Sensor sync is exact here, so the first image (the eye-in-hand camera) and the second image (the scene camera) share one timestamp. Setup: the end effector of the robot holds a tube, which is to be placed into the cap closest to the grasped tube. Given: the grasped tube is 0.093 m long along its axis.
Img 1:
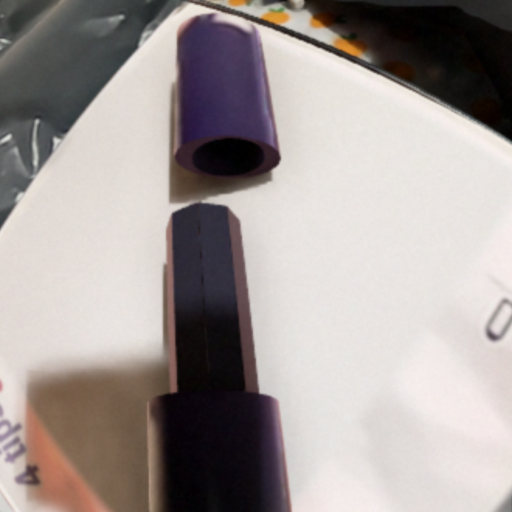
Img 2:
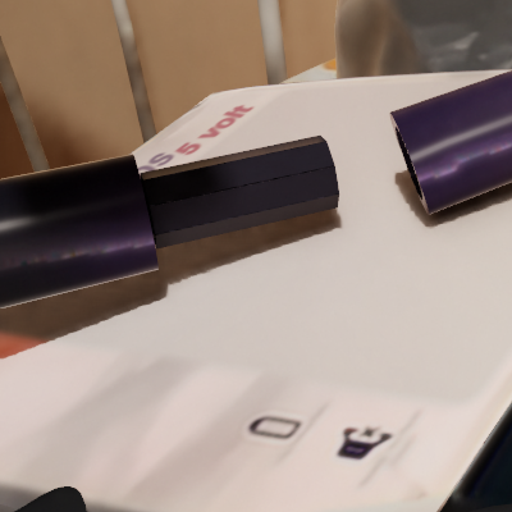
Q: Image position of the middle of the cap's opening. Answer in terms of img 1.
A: (228, 158)
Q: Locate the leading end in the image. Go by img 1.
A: (202, 224)
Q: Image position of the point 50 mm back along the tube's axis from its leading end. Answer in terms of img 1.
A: (222, 510)
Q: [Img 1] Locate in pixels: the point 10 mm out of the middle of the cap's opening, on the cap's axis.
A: (231, 202)
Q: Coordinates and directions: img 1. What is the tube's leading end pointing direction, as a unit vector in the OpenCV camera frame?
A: [-0.07, -0.90, 0.43]
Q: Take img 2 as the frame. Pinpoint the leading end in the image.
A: (328, 171)
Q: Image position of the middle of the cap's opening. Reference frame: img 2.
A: (409, 163)
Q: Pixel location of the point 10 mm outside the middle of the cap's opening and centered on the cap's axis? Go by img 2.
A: (357, 181)
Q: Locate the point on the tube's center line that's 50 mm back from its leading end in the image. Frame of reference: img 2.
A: (50, 231)
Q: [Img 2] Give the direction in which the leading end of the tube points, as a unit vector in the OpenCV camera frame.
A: [0.93, -0.20, 0.30]
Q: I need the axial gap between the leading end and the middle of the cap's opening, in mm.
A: 14 mm
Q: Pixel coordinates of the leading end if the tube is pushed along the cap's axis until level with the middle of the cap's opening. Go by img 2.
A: (400, 145)
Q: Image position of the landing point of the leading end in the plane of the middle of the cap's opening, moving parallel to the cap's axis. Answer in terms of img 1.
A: (200, 160)
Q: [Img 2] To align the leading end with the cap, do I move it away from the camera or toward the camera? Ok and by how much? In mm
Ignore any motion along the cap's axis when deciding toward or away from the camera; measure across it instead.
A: Toward, 4 mm
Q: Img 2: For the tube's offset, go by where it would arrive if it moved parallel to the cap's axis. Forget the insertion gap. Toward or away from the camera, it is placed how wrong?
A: Too far away from the camera
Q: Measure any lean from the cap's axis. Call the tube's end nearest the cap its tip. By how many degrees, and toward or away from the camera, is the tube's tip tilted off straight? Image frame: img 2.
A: 10 degrees, away from the camera.
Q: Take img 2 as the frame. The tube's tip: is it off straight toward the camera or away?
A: Away, by 10°.
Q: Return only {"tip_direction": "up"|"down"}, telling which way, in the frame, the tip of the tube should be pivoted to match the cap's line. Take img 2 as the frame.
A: {"tip_direction": "up"}
